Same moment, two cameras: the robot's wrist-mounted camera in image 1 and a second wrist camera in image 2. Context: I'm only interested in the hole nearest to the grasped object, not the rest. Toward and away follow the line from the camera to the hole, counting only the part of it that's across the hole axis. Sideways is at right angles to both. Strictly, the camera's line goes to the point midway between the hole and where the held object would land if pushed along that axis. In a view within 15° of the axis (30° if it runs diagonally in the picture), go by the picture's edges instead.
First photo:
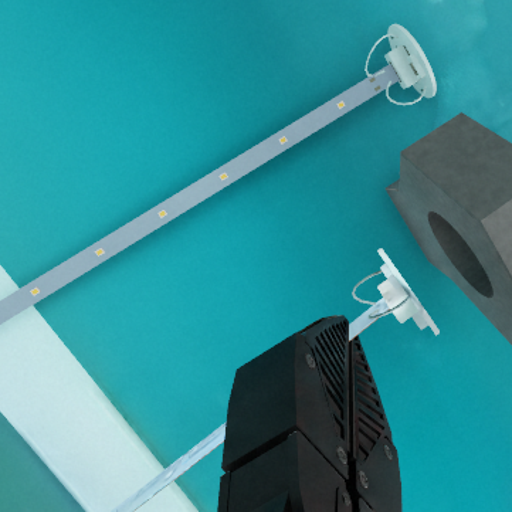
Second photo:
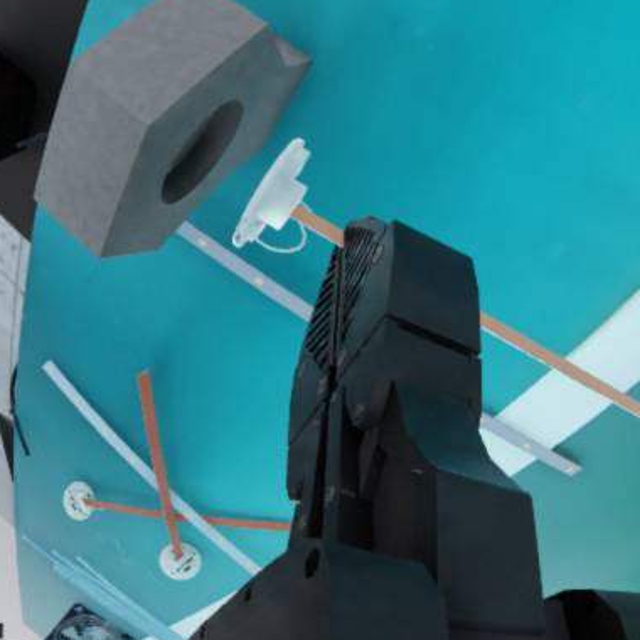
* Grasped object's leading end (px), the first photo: [410, 288]
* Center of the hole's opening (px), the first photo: [458, 254]
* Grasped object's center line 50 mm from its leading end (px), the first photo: [311, 360]
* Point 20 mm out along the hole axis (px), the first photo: [420, 281]
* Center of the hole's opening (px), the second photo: [203, 152]
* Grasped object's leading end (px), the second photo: [265, 191]
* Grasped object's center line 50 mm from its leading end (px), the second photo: [392, 268]
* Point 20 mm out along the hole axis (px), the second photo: [248, 187]
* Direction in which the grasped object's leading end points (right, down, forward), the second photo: [-0.85, -0.52, -0.04]
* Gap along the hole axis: 25.1 mm
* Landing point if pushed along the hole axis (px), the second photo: [208, 147]
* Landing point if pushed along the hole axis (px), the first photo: [457, 255]
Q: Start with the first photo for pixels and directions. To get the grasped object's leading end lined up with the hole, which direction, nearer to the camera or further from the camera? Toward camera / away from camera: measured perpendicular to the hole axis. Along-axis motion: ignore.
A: Nearer
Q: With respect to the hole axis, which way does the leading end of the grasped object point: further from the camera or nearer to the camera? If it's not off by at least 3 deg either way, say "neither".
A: Nearer
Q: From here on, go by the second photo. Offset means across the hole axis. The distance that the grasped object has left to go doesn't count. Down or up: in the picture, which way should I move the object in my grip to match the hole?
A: down
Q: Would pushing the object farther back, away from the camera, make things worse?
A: Yes
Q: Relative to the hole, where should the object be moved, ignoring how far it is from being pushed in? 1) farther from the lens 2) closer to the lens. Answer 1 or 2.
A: 2
